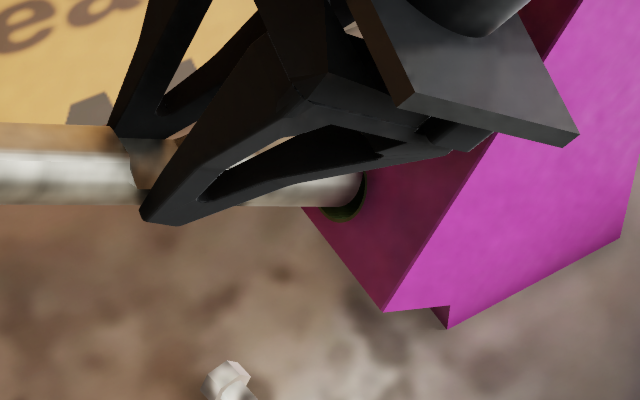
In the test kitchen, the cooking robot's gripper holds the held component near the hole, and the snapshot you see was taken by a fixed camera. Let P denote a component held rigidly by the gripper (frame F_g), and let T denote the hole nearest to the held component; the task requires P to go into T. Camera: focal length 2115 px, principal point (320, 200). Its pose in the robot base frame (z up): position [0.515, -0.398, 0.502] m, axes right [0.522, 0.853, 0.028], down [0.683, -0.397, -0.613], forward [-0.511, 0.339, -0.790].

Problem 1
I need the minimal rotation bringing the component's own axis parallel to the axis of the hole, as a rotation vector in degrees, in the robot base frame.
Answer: [1, 2, 3]
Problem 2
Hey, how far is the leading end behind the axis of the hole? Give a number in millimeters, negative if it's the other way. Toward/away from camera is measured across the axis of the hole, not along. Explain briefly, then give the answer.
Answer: Leading end at (342, 170), hole at (338, 182)
Gap along the axis ≈ 1.5 mm
Pushed straight in, it lands at (345, 170)
Its miss has a component of 7.4 px toward the viewer
Scale that way ≈ 2.5 px/mm
Offset = 7.4 / 2.5 = 3.0 mm
Answer: -3.0
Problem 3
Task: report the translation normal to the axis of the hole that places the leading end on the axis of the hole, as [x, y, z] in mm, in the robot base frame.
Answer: [0.1, -2.2, -3.8]
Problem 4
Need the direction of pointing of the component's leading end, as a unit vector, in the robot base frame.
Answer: [0.06, 0.86, -0.51]
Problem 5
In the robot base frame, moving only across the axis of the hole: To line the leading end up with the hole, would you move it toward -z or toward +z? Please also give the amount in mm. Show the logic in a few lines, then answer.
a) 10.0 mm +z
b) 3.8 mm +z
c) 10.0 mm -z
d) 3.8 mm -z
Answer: Move toward the bottom of the picture ≈ 3.2 mm, along [0.70, -0.35, -0.62]
Move away from the viewer ≈ 3.0 mm, along [-0.71, -0.35, -0.61]
z: 3.2 × -0.62 + 3.0 × -0.61 = -3.8 mm
Answer: d
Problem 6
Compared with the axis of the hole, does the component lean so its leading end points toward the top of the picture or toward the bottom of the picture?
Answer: down
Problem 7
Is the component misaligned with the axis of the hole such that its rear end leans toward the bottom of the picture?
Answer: no
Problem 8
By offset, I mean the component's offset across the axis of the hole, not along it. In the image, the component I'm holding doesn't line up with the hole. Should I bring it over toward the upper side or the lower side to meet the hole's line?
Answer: lower
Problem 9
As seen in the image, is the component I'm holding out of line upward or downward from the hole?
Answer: upward
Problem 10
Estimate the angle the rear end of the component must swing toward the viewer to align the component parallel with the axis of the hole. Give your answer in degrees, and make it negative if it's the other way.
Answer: 2
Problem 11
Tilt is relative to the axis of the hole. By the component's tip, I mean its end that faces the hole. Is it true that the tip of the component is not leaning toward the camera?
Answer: No
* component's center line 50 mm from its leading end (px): (200, 167)
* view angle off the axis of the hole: 46°
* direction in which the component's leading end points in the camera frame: [0.75, 0.01, 0.66]
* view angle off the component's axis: 48°
